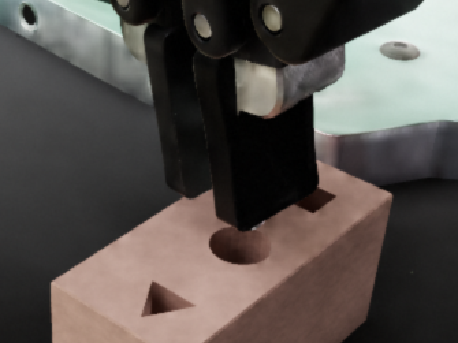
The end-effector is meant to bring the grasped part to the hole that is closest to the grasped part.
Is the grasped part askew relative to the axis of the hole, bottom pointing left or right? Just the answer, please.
right
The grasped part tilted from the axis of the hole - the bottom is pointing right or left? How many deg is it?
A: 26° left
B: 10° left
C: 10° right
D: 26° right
C
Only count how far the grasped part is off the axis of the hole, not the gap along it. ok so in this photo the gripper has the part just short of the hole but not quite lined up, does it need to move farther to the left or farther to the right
farther to the left
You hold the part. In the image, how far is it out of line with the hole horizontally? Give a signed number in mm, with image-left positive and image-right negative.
-1 mm
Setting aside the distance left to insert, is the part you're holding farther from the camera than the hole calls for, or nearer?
Farther
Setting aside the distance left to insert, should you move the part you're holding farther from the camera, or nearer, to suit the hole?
Nearer
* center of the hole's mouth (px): [240, 245]
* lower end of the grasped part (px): [246, 220]
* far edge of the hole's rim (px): [242, 226]
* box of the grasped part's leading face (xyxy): [228, 209, 265, 230]
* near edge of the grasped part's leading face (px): [245, 231]
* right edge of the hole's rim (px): [272, 248]
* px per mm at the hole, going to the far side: 2.9
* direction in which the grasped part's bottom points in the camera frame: [0.15, 0.79, 0.59]
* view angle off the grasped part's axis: 54°
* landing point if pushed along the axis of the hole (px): [246, 222]
